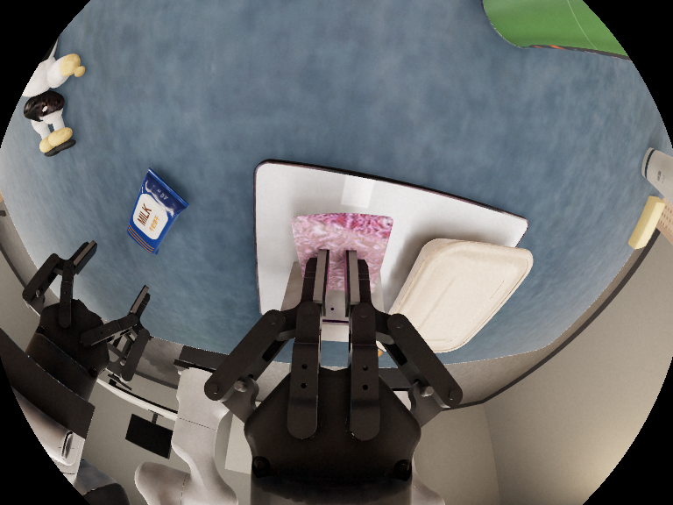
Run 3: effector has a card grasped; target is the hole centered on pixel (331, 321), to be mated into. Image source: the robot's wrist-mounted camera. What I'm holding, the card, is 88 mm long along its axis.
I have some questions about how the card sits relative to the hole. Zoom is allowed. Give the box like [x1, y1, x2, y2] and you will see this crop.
[250, 180, 440, 370]
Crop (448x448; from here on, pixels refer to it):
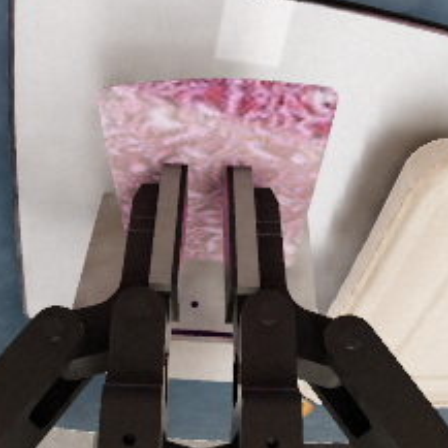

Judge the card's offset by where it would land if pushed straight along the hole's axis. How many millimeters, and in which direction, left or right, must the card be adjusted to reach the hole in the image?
7 mm, left

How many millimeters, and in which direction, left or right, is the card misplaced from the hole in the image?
7 mm, right

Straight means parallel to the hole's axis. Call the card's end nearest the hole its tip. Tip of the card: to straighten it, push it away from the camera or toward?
Toward

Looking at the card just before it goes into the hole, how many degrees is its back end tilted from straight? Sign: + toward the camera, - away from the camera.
+13°

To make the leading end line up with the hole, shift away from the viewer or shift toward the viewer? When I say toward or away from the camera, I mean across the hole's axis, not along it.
Toward

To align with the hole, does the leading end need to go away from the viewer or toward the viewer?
Toward

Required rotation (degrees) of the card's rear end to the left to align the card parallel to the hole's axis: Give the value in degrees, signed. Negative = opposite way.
0

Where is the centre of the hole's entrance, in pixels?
(192, 332)

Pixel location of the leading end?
(211, 261)

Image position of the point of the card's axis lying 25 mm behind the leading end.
(213, 225)

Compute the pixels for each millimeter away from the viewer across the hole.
2.3

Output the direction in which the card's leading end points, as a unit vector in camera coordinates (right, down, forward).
[-0.01, 0.60, 0.80]

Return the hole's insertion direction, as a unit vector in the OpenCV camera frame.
[-0.02, 0.77, 0.64]

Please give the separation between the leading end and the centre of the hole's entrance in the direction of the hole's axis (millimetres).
21

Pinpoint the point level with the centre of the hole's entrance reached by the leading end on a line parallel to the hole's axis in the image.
(210, 297)

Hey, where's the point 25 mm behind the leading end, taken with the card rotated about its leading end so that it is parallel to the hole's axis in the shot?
(213, 210)

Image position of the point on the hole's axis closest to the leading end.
(192, 297)
